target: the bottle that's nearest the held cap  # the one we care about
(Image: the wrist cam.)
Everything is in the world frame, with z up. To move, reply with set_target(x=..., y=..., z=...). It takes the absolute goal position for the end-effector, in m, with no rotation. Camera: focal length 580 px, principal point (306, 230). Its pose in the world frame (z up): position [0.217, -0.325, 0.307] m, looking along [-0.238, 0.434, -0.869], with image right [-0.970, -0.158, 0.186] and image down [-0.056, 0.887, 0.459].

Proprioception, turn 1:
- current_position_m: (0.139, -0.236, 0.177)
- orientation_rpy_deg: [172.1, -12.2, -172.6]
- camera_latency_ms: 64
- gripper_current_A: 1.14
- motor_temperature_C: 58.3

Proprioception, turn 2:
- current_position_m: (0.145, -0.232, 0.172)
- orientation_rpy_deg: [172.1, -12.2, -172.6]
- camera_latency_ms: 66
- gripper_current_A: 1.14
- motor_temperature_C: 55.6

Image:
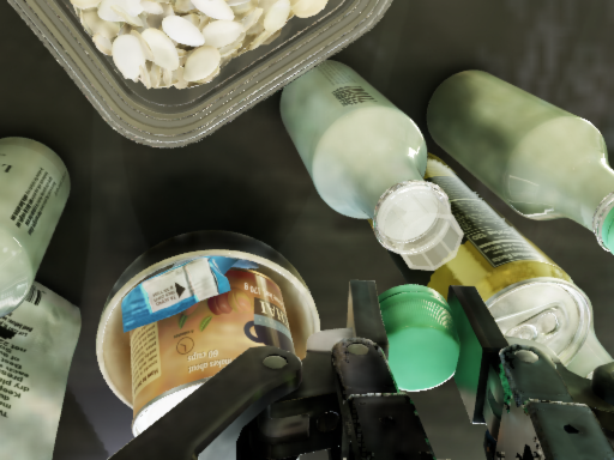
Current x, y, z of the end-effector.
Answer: (0.145, -0.232, 0.172)
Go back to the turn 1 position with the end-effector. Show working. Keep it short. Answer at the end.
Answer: Now at (0.145, -0.232, 0.172)
Move by (-0.006, -0.004, 0.005)
x: 0.145 - 0.006 = 0.139
y: -0.232 - 0.004 = -0.236
z: 0.172 + 0.005 = 0.177
Answer: set_target(x=0.139, y=-0.236, z=0.177)
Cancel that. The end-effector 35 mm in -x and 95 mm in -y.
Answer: set_target(x=0.110, y=-0.327, z=0.172)
